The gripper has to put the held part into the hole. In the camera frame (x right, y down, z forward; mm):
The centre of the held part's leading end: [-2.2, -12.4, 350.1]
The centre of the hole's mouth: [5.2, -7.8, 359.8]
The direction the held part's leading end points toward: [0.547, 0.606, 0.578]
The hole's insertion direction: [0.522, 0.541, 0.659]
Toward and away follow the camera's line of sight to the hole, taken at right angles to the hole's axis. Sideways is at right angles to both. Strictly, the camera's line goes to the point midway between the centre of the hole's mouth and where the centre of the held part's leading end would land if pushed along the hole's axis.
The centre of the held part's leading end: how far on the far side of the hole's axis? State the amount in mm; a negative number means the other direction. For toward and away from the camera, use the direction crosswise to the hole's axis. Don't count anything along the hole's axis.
-1.7
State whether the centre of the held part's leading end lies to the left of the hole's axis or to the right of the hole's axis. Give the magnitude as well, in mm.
2.1 mm left
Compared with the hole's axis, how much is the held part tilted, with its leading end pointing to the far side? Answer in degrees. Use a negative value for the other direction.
-6
